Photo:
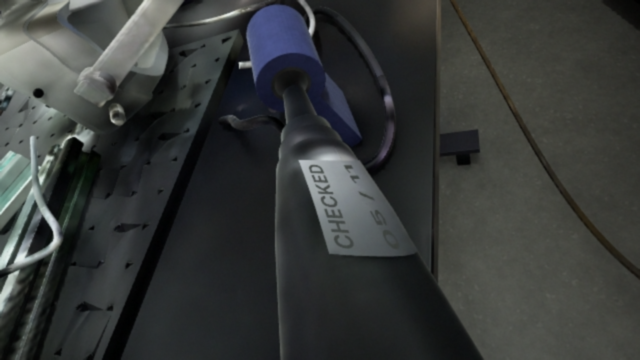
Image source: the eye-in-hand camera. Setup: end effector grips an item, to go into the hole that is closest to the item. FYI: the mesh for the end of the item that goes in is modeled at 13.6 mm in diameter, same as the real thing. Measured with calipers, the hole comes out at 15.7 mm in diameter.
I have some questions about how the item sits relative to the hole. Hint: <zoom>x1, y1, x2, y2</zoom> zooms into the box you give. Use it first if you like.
<zoom>230, 30, 400, 200</zoom>
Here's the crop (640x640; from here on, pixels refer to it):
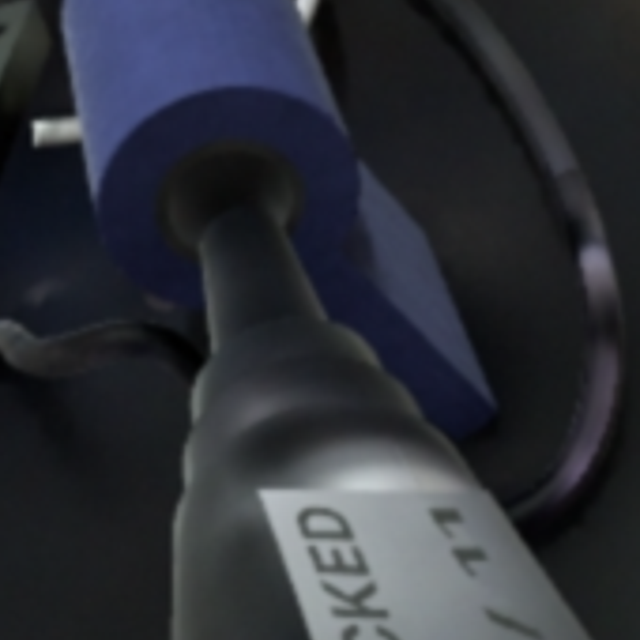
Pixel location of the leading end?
[243, 244]
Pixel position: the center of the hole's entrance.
[230, 205]
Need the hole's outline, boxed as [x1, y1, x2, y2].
[168, 151, 292, 257]
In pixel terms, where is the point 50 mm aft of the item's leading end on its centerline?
[330, 536]
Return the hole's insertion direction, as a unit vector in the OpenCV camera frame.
[-0.21, -0.74, 0.63]
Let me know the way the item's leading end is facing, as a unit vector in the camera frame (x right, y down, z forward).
[-0.21, -0.70, 0.69]
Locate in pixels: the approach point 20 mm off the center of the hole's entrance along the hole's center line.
[258, 306]
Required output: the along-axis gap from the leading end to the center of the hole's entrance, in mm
14 mm
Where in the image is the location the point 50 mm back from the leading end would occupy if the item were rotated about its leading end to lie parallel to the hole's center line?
[332, 562]
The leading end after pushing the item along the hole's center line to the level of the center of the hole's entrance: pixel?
[223, 174]
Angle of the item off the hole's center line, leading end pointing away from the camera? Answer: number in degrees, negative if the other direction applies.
4
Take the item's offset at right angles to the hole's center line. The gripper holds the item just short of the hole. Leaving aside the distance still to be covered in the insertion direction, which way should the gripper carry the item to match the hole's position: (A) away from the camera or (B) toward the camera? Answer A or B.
A
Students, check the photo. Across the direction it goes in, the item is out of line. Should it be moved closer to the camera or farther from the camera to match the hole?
Farther
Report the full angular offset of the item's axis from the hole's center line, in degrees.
4 deg
